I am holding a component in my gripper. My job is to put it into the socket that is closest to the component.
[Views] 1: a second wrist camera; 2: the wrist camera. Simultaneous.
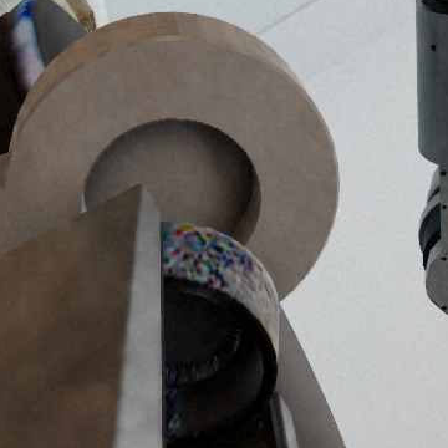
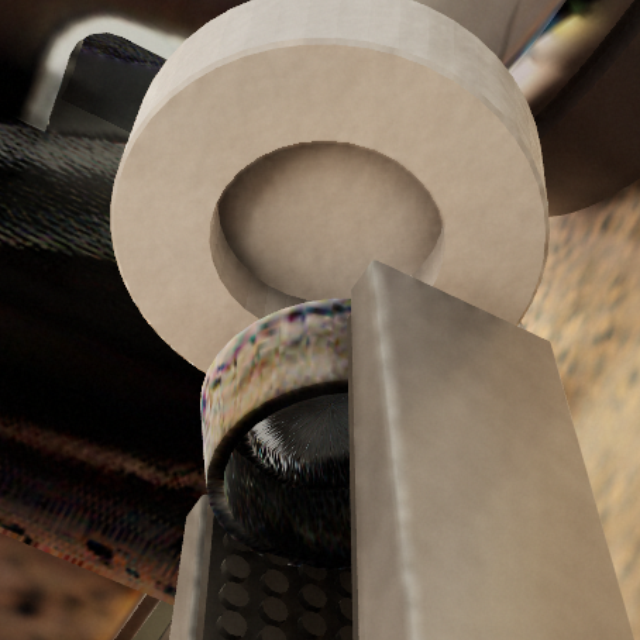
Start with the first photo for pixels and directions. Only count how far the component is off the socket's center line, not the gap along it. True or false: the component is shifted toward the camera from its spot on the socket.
False
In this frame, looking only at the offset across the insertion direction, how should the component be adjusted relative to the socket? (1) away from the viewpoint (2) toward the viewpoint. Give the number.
2
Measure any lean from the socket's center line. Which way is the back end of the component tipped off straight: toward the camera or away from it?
The back end is tipped away from the camera.
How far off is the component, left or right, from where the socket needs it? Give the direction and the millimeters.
1.8 mm left
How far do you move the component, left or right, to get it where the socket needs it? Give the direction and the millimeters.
1.8 mm right
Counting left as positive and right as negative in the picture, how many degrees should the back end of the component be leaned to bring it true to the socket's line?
-11°
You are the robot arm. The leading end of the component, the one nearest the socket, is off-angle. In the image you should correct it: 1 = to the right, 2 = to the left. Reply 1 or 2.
2
